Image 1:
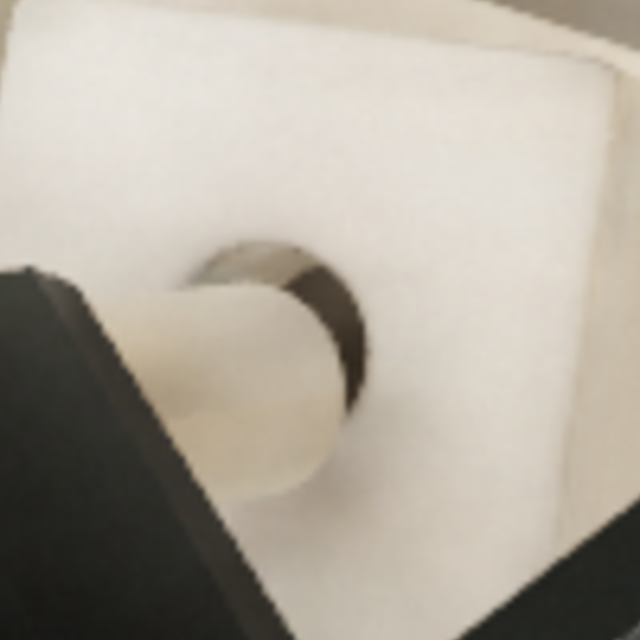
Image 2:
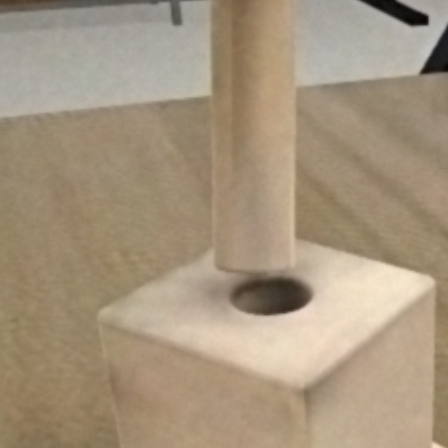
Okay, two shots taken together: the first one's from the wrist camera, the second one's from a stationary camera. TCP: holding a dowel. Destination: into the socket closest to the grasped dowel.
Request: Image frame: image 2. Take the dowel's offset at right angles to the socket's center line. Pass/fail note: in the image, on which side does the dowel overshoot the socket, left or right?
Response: Left
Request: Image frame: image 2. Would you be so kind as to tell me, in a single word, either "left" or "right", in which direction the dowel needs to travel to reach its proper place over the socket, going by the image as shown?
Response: right
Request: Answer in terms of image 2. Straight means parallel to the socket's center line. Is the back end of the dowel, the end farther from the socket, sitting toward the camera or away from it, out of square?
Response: Away from it
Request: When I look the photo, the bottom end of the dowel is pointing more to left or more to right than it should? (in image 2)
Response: left
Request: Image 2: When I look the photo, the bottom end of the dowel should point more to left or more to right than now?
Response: right
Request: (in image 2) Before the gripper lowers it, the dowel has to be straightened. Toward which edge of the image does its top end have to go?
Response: Left
